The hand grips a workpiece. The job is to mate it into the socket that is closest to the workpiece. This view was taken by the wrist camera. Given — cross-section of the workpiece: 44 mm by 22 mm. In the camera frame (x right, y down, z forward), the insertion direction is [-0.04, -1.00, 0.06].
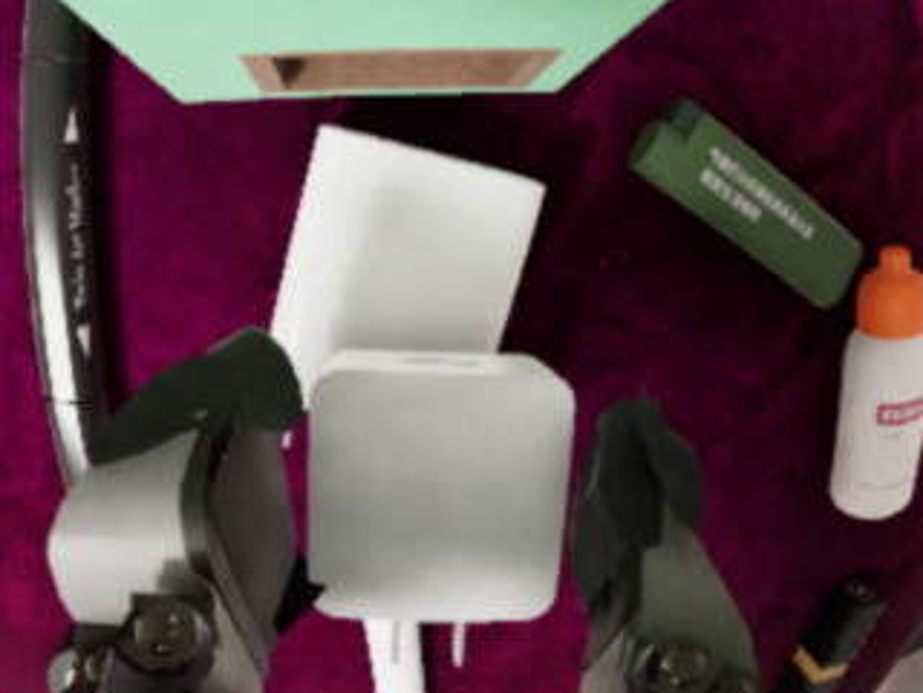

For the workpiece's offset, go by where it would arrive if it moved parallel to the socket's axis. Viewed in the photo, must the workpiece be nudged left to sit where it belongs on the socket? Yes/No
Yes
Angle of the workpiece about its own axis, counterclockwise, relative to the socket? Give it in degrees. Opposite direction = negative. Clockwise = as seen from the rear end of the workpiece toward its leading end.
4
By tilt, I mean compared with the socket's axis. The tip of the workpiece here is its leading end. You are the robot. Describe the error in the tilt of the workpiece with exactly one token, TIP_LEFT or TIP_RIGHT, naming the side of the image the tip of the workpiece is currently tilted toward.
TIP_RIGHT
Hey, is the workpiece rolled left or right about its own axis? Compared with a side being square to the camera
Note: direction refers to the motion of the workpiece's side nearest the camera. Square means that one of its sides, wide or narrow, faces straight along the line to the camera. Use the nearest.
Right
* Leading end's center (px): (441, 362)
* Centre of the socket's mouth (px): (399, 71)
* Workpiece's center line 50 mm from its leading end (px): (429, 606)
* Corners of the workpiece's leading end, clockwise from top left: (334, 347), (540, 354), (567, 375), (320, 368)
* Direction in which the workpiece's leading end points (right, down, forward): [0.04, -1.00, 0.07]
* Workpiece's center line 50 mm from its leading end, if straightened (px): (449, 605)
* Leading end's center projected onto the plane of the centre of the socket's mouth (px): (429, 67)
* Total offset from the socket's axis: 5.9 mm
